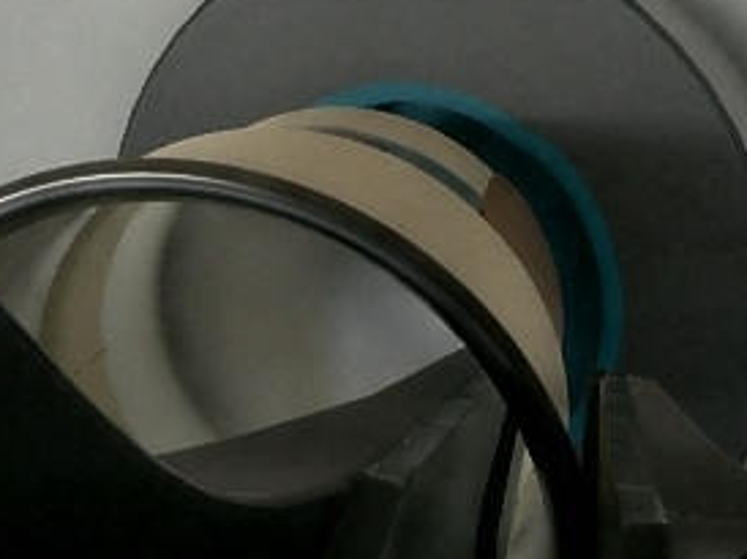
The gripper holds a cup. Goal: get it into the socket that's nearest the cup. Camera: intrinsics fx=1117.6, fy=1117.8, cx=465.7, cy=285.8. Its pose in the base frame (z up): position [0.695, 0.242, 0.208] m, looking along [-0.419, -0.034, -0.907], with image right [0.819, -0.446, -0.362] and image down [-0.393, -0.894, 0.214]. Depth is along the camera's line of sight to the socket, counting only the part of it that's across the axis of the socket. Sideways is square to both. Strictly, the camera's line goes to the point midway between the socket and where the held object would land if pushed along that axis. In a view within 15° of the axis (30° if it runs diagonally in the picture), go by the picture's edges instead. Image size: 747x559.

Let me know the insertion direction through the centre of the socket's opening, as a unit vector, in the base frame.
[0.00, 0.00, -1.00]

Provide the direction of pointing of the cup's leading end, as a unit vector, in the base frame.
[-0.20, 0.18, -0.96]

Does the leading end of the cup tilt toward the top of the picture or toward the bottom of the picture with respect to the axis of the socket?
up

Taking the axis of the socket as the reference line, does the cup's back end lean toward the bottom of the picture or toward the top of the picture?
down
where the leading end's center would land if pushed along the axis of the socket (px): (385, 290)
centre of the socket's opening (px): (404, 299)
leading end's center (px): (352, 307)

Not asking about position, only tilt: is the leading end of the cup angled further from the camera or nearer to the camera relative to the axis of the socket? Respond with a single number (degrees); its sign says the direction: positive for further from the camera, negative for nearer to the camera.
11

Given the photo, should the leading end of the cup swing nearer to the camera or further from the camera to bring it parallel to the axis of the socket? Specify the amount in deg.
nearer, 11°
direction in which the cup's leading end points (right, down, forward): [0.11, -0.29, 0.95]

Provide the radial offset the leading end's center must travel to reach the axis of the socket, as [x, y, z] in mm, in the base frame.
[2.6, -2.9, 0.0]
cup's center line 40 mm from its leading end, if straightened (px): (215, 376)
